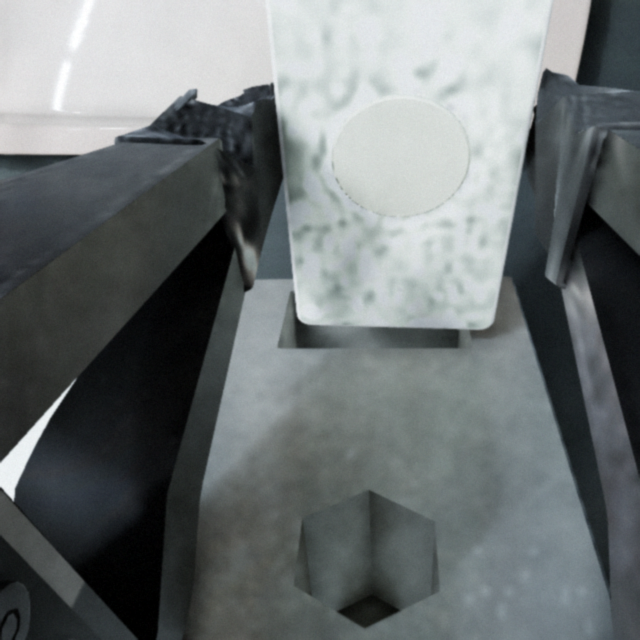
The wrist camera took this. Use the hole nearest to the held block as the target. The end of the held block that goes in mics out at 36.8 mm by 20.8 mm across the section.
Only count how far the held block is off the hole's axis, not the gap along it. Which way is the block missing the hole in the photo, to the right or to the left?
It's missing it to the right.
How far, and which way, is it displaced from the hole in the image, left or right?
4 mm right
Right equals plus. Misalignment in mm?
4 mm
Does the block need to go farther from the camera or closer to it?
Closer to the camera, by 1 mm.
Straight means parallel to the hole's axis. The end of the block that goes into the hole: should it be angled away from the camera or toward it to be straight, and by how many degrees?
Toward the camera, 11°
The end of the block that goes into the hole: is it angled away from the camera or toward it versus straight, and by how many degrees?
Away from the camera, 11°
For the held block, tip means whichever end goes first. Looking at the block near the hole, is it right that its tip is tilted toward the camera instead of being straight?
No
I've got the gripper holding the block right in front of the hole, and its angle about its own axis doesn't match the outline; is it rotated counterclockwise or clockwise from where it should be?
It's rotated 2° clockwise from where it should be.
